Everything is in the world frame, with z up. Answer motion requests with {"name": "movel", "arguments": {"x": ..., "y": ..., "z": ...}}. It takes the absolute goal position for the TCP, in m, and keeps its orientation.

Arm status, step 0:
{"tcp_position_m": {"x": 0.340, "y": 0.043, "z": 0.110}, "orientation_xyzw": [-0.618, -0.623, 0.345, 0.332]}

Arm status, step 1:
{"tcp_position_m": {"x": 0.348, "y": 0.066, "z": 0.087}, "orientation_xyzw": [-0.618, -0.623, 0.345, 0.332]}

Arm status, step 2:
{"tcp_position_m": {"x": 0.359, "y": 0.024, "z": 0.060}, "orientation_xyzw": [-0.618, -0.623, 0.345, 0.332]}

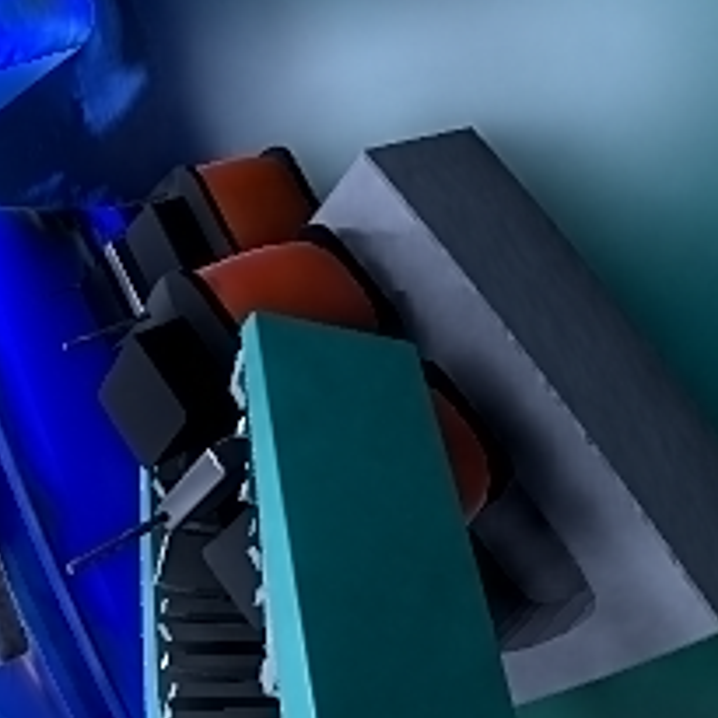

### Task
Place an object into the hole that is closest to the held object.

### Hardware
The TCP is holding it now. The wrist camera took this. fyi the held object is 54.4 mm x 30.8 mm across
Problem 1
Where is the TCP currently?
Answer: {"x": 0.359, "y": 0.024, "z": 0.060}

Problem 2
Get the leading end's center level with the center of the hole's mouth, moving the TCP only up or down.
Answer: {"name": "movel", "arguments": {"x": 0.359, "y": 0.024, "z": 0.055}}

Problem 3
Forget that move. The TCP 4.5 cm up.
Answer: {"name": "movel", "arguments": {"x": 0.359, "y": 0.024, "z": 0.105}}
